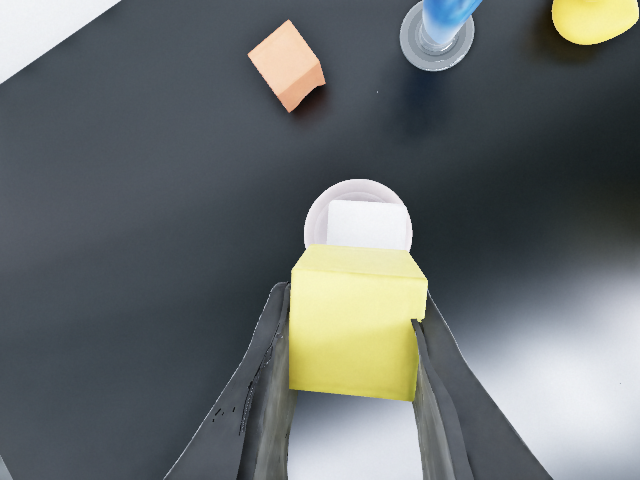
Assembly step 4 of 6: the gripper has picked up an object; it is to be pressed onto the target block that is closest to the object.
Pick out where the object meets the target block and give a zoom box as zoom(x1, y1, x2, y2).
zoom(250, 170, 480, 400)
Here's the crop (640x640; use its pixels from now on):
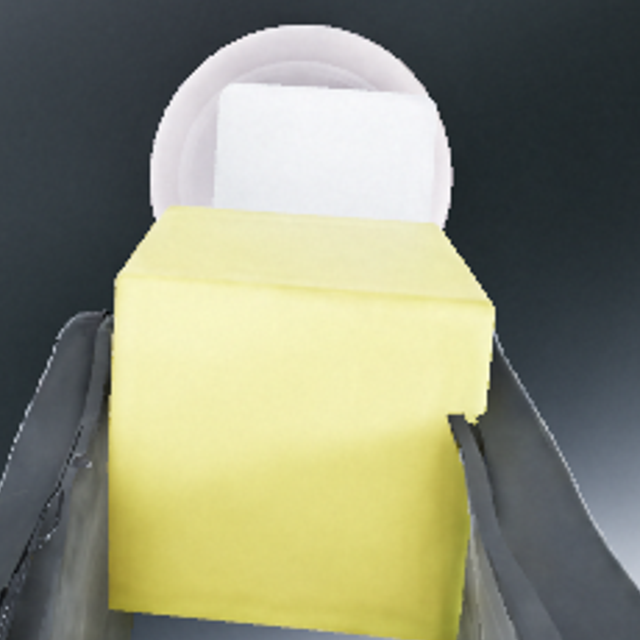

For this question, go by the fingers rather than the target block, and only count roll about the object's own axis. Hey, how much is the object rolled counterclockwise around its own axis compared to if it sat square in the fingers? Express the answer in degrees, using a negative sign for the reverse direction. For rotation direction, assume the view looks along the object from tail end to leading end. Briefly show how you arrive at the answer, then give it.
Across its leading end, its midline runs from [161, 332] to [426, 354]
Square in the fingers, that would run from [161, 347] to [427, 339]
So it's rolled about 7° clockwise
Answer: -7

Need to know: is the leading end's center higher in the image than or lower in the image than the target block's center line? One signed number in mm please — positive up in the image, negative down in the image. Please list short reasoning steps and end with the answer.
Leading end at [292, 343], target block at [321, 195]
Gap along the axis ≈ 23.8 mm
Pushed straight on, it lands at [295, 308]
Its miss has a component of 113.2 px down in the image
Scale that way ≈ 6.42 px/mm
Offset = 113.2 / 6.42 = 17.6 mm
Answer: -17.6

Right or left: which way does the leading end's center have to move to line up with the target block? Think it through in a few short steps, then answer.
Leading end at [292, 343], target block at [321, 195]
Gap along the axis ≈ 23.8 mm
Pushed straight on, it lands at [295, 308]
Its miss has a component of 25.5 px left
Scale that way ≈ 6.52 px/mm
Offset = 25.5 / 6.52 = 3.9 mm
Answer: right

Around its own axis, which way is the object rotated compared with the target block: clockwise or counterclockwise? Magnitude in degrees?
0 degrees

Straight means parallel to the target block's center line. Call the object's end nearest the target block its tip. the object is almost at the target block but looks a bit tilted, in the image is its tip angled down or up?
its tip is angled up.

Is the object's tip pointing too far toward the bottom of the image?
No
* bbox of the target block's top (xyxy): [209, 85, 438, 306]
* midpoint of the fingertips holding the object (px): [286, 353]
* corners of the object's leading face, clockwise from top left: [166, 203], [439, 221], [414, 479], [156, 455]
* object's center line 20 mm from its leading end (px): [290, 406]
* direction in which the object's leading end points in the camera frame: [0.11, -0.19, 0.98]
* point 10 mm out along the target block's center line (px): [322, 200]
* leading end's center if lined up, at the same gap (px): [323, 208]
